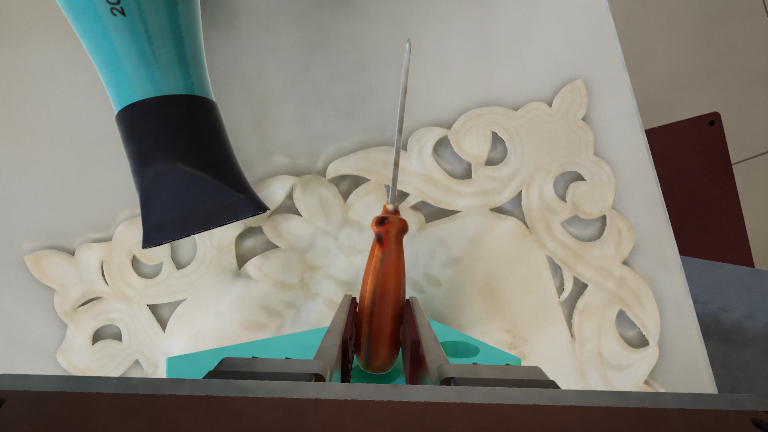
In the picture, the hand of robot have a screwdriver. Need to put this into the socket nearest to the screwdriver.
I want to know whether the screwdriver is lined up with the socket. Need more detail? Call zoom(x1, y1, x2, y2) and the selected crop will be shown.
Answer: zoom(280, 200, 490, 410)
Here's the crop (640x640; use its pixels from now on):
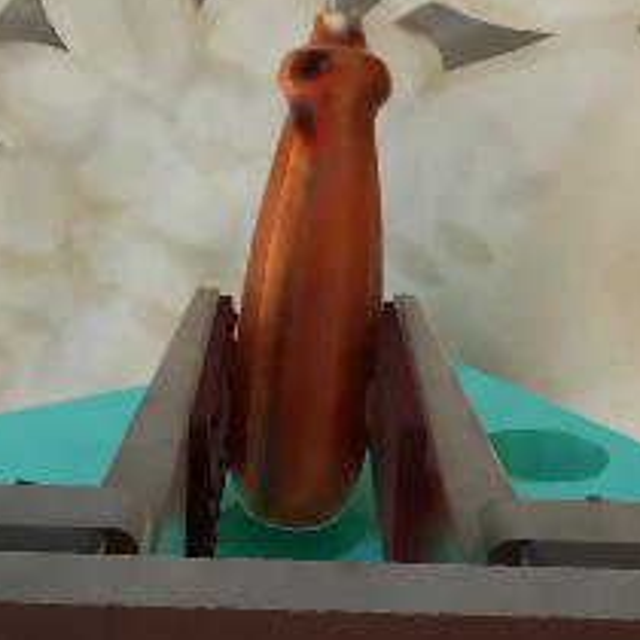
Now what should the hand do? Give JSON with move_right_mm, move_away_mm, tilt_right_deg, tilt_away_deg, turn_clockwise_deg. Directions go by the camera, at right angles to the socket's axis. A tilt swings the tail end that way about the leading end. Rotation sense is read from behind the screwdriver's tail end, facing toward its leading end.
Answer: {"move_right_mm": 0.1, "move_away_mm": 2.8, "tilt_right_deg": -7, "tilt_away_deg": -7, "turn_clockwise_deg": 0}
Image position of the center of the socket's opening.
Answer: (289, 526)
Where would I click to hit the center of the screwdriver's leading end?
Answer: (288, 522)
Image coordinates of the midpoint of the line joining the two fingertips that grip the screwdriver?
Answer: (304, 367)
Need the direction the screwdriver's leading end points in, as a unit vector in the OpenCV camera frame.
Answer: [-0.10, 0.99, -0.10]
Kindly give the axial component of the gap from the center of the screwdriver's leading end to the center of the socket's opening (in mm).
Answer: 2 mm
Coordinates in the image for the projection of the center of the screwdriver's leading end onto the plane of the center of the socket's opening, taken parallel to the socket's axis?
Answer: (289, 535)
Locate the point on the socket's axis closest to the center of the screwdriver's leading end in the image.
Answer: (289, 513)
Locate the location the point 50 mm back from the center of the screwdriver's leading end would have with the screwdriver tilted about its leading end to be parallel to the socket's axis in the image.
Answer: (286, 158)
